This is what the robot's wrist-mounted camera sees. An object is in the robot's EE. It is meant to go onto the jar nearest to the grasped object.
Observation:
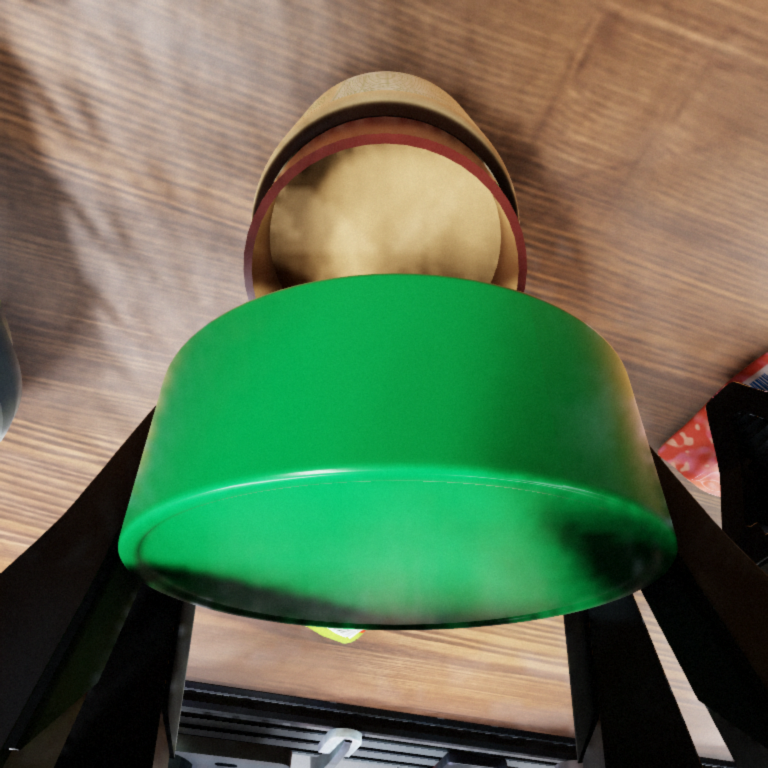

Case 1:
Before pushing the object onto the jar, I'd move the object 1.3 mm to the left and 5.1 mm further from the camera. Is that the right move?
Not yet. That move goes the wrong way. Tilt the object's tail end 19.0 degrees nearer to the camera, pivoting on its leading end. Shift the object 1.3 mm to the left and 5.1 mm nearer to the camera. Then slide it straight on.
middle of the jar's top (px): [384, 287]
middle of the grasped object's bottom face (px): [394, 437]
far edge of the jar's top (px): [386, 399]
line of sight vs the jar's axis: 25.0 degrees
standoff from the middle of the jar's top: 41.8 mm
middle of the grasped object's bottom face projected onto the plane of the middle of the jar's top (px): [391, 308]
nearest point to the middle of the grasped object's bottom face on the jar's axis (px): [385, 411]
